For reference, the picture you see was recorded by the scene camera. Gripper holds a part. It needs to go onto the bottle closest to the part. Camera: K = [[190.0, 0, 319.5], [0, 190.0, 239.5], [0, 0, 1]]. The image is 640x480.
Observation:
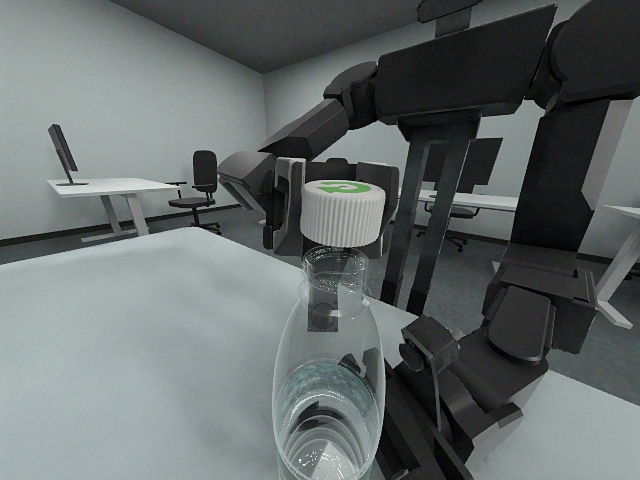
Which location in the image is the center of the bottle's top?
(336, 257)
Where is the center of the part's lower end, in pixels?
(339, 228)
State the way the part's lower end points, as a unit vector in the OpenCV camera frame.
[-0.04, 0.89, 0.45]
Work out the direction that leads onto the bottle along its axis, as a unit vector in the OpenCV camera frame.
[-0.03, 0.93, 0.36]
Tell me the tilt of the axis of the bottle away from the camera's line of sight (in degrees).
64
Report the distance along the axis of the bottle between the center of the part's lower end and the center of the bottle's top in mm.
11.4 mm
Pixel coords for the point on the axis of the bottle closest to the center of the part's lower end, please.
(338, 231)
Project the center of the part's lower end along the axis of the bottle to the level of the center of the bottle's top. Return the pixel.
(337, 253)
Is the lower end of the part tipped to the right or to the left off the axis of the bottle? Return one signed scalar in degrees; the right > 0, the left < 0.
-1
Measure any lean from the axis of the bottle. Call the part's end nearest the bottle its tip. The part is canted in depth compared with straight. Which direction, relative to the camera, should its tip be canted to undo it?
Toward the camera
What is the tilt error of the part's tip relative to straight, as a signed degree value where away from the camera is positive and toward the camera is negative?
+5°
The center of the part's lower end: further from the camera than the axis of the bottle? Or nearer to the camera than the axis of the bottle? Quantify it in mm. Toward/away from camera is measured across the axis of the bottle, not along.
3.2 mm further
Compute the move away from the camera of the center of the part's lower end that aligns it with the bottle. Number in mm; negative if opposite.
-3.2
